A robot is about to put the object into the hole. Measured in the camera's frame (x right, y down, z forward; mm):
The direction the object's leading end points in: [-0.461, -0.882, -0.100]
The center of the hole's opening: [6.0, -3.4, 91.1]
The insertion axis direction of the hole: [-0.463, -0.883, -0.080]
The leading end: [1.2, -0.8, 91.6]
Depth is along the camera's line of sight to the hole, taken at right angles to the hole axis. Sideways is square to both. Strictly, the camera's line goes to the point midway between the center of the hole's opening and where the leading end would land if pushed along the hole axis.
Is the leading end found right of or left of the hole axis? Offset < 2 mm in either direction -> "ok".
left
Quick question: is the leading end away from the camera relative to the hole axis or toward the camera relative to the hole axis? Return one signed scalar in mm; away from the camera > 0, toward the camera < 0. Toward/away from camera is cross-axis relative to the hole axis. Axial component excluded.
0
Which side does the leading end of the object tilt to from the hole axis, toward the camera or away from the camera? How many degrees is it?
toward, 1 deg
